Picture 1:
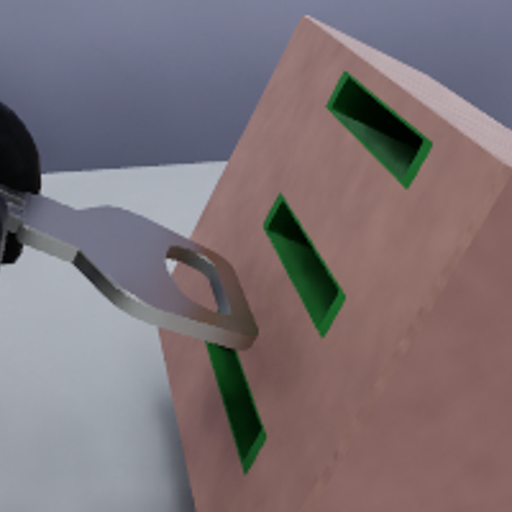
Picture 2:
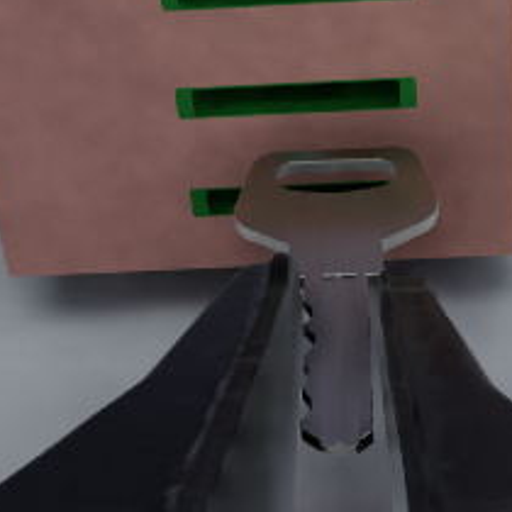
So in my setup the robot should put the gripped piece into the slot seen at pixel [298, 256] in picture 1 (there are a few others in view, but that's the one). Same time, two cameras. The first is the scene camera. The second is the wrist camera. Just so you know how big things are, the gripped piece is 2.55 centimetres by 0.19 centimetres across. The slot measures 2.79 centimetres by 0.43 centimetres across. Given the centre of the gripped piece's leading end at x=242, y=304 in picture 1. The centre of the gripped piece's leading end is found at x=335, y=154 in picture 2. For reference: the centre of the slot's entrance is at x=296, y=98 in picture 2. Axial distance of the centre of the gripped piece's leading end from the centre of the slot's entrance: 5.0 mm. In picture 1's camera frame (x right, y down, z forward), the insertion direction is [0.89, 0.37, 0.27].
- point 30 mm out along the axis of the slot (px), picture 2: x=287, y=242
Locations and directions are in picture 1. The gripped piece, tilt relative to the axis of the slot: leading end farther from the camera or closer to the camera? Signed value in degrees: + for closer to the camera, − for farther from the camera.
0
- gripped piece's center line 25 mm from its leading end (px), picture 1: x=24, y=215
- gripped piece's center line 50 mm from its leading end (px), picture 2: x=335, y=448
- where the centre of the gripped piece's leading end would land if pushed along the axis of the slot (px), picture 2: x=335, y=132
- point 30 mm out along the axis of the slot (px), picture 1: x=47, y=150
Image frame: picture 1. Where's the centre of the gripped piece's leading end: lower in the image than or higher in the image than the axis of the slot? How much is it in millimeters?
lower, 7.1 mm
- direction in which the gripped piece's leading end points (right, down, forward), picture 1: [0.89, 0.37, 0.28]
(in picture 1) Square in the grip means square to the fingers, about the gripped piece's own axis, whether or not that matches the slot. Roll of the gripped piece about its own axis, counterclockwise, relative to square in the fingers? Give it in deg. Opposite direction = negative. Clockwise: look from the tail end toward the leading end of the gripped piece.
0
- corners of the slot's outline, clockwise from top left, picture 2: x=190, y=90, x=399, y=79, x=400, y=106, x=194, y=116
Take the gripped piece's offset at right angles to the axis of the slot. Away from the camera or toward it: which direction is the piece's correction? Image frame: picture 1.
Away from the camera.
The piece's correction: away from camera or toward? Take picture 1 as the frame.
Away from the camera.
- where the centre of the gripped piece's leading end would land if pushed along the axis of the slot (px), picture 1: x=283, y=320
